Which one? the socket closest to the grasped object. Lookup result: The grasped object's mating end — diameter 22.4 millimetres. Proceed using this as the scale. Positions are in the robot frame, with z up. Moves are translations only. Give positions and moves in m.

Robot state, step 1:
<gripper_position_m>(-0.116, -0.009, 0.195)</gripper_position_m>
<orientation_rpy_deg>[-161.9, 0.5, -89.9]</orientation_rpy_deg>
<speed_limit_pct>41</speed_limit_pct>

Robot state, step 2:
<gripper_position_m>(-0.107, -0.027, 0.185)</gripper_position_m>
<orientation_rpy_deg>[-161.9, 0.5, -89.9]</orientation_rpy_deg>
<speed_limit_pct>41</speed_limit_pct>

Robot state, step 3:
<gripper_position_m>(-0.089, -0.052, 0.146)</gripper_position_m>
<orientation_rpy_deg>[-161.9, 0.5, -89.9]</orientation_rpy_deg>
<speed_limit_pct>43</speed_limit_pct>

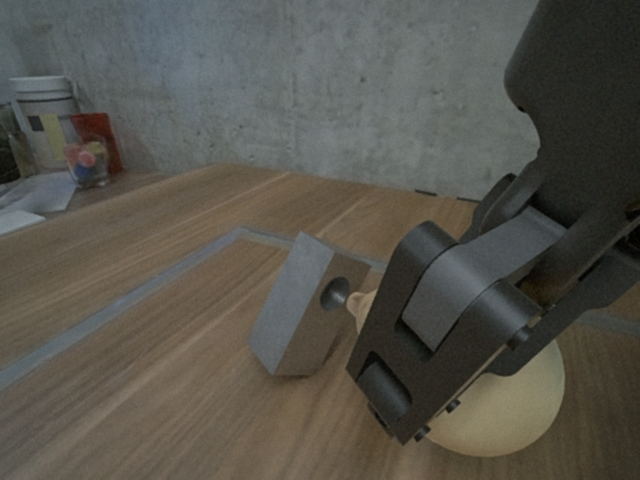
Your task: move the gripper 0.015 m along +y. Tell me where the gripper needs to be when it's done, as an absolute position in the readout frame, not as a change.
(-0.089, -0.037, 0.146)
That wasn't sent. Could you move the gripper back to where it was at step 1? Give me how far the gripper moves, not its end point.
(-0.027, 0.043, 0.049)
